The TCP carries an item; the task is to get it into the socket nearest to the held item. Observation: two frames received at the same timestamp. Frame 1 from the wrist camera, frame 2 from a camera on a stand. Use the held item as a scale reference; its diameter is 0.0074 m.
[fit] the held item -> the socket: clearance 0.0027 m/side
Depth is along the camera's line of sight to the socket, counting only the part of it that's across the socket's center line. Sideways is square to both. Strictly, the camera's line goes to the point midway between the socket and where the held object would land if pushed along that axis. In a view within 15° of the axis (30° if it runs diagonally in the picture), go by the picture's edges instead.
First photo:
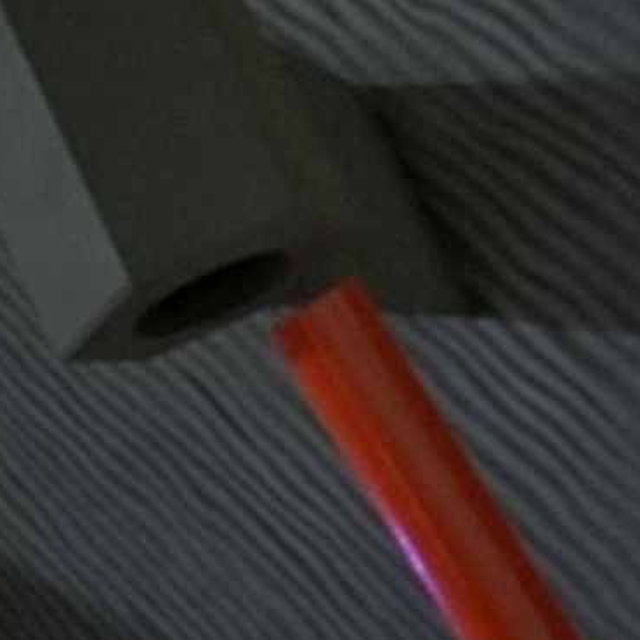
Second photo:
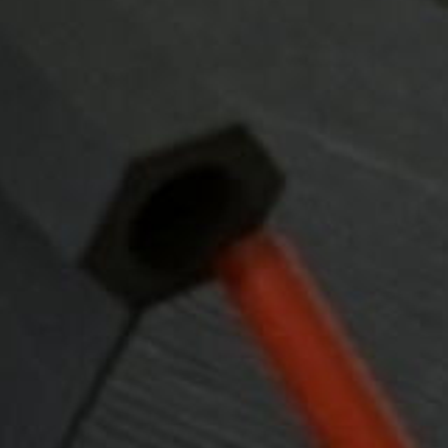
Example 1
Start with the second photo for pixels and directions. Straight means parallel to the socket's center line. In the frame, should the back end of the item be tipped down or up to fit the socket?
up
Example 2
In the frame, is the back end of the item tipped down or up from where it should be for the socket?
down
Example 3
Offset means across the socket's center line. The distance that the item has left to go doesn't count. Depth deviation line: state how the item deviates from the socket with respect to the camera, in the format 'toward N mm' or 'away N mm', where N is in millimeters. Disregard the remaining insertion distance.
away 5.5 mm
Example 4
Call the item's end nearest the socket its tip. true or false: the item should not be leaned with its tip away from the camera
false
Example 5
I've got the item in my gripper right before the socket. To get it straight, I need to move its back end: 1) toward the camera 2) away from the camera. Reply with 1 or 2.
1
